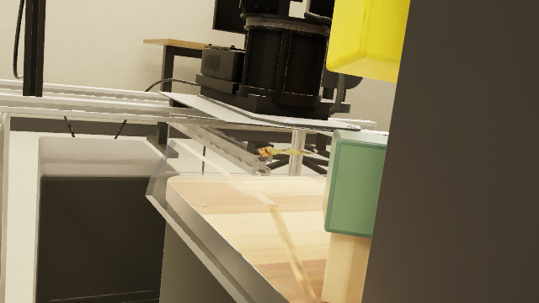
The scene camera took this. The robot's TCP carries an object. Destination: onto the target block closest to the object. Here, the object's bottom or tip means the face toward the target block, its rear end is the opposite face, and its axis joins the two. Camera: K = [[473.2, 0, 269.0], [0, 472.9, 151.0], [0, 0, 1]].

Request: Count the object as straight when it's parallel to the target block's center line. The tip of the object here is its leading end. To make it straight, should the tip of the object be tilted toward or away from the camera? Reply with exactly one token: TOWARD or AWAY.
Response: AWAY
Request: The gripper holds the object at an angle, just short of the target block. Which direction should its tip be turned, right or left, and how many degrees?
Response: Left, 2.0 degrees
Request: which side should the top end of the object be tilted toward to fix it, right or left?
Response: right
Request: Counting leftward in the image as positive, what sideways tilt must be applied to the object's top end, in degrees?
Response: -2.0°
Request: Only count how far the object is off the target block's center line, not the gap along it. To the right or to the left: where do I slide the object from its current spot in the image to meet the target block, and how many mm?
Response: To the left, 12 mm
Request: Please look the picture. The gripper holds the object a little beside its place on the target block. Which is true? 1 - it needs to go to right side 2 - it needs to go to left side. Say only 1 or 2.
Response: 2
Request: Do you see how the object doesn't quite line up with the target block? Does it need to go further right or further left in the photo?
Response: It needs to go further left.
